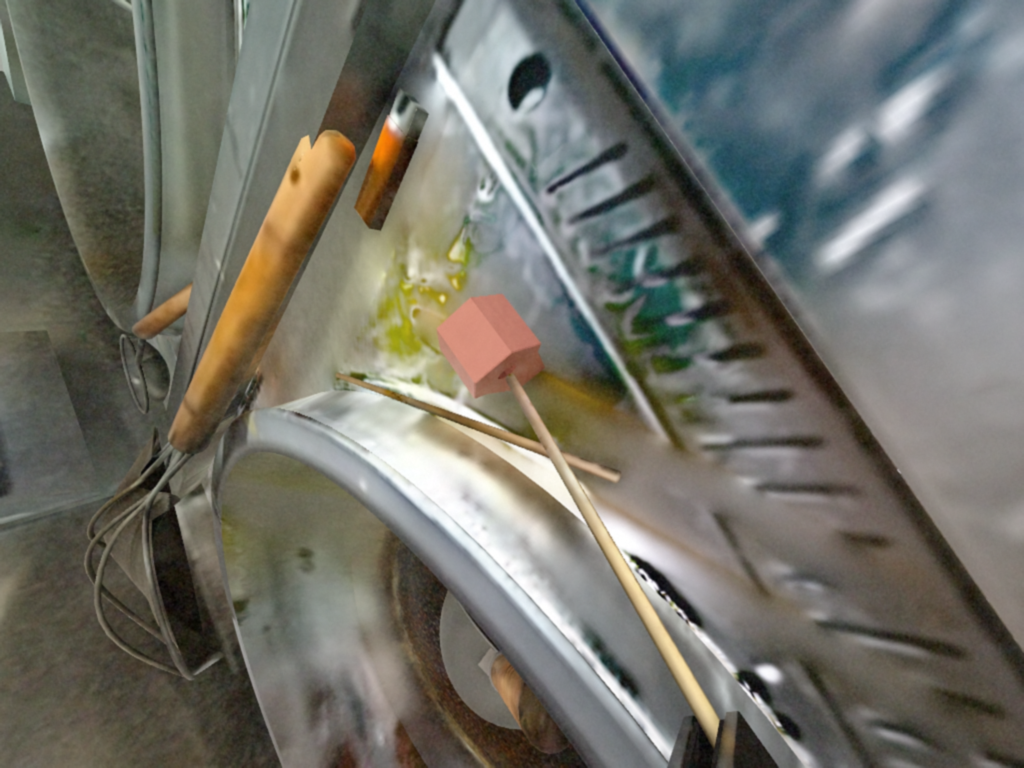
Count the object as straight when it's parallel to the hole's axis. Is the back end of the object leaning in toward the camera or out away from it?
toward
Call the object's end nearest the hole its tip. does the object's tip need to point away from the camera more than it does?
no
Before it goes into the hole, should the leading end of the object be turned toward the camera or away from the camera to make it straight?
toward
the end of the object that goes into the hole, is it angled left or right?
right
